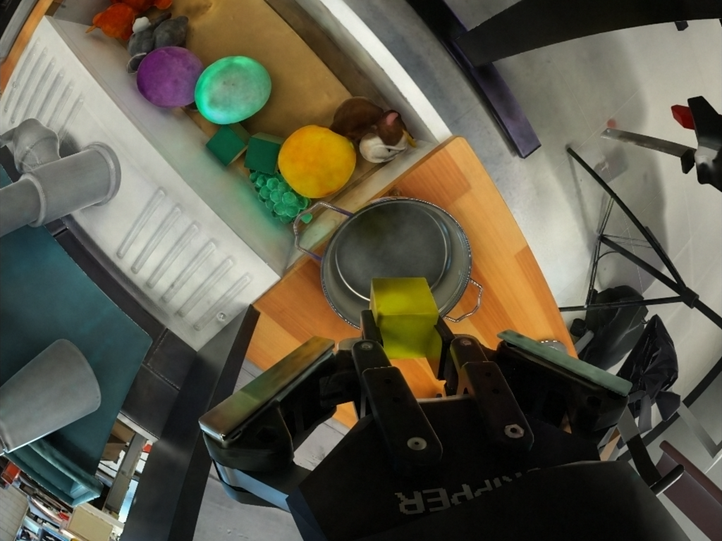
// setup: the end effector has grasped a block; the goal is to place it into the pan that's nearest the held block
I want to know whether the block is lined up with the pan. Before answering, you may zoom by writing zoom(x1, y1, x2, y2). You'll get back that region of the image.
zoom(220, 100, 570, 450)
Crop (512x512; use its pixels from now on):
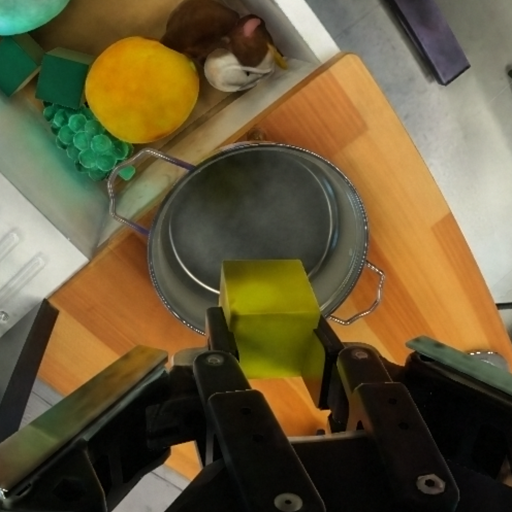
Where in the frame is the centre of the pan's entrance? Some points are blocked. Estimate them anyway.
[262, 255]
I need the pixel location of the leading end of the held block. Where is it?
[257, 292]
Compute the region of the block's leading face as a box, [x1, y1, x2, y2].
[216, 258, 300, 324]
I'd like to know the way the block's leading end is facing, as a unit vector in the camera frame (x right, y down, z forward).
[-0.07, -0.55, 0.83]
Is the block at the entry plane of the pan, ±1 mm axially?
no
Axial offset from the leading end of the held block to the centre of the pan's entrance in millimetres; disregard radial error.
33.8 mm
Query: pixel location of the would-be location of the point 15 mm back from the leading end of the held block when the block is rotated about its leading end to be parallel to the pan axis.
[264, 315]
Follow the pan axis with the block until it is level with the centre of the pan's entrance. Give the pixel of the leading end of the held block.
[244, 251]
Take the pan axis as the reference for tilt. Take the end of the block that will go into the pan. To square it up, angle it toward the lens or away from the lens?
Away from the lens
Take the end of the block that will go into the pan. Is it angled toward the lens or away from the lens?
Toward the lens
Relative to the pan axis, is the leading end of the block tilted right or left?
right
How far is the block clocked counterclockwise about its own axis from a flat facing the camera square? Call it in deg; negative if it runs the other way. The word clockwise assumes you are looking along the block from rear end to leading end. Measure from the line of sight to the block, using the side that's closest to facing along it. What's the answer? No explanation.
-17
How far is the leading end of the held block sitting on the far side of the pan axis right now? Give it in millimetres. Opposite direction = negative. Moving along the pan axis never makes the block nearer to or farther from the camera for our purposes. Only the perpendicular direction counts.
-4.5
